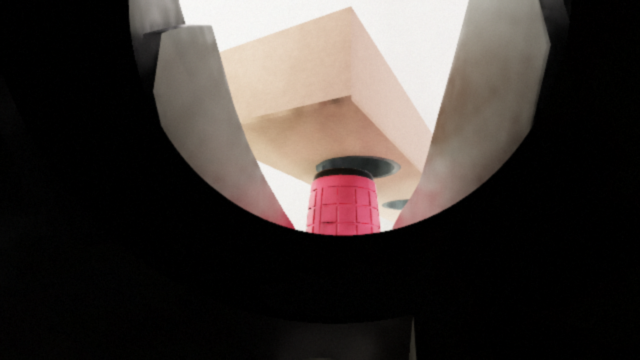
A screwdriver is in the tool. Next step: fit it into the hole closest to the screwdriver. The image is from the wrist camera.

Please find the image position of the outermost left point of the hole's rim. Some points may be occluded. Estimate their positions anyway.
(321, 169)
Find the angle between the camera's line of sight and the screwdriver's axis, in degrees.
73
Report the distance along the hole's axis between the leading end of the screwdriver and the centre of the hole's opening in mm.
2.1 mm
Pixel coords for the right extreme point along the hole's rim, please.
(394, 168)
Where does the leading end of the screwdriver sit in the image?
(343, 172)
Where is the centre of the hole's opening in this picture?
(357, 169)
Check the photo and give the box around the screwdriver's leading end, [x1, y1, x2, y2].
[314, 163, 372, 180]
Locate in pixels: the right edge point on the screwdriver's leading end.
(372, 172)
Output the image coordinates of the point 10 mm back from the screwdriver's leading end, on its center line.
(343, 205)
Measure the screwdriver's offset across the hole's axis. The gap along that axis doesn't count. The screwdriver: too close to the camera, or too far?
Too close
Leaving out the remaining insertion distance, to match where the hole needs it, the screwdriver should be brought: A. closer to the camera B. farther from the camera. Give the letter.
B
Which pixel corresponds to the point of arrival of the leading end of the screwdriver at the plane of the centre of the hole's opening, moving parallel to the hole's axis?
(343, 166)
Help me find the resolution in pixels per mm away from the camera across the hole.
0.9
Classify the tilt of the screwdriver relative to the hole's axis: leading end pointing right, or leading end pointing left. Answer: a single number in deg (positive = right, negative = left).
0
